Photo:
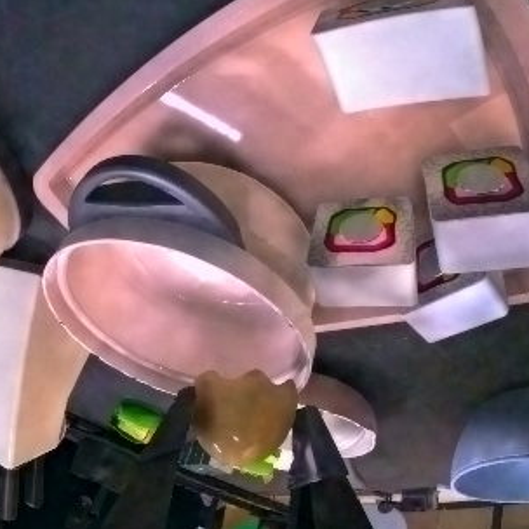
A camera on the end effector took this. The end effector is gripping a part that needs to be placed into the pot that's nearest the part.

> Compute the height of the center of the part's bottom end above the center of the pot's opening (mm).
6.5 mm
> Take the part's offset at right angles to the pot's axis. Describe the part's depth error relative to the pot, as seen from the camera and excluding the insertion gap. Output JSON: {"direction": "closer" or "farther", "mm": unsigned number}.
{"direction": "closer", "mm": 6.7}
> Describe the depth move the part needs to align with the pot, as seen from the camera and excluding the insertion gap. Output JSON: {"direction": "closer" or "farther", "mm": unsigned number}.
{"direction": "farther", "mm": 6.7}
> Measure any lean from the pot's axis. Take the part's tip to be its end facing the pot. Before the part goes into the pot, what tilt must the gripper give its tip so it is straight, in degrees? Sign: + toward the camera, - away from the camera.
-2°
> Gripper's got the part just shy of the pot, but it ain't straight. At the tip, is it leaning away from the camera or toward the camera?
Toward
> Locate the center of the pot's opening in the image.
(168, 343)
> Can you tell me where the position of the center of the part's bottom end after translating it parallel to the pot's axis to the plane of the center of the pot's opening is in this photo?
(248, 365)
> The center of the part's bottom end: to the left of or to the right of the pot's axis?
Right
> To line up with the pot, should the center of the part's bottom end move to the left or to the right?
Left
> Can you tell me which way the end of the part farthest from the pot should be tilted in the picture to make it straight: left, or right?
Left
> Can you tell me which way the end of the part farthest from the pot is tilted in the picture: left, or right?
Right
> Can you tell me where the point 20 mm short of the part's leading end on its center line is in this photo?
(234, 429)
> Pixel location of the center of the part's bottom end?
(243, 379)
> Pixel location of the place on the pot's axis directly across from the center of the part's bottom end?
(162, 357)
